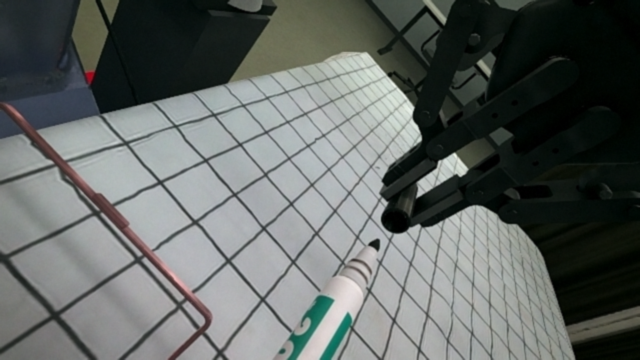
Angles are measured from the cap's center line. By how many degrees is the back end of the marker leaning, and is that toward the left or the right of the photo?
8°, toward the left.
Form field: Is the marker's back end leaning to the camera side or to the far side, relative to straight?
The back end leans 14° to the far side.
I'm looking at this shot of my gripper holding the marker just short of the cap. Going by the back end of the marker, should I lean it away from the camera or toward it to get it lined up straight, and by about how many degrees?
Toward the camera, 14°
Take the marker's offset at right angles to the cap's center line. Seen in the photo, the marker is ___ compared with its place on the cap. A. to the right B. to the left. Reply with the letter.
B
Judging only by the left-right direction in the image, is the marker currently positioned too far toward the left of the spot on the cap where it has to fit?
Yes
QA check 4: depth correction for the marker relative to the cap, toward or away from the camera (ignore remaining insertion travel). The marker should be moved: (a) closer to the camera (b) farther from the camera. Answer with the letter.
b
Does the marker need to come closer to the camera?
No.
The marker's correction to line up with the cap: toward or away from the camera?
Away
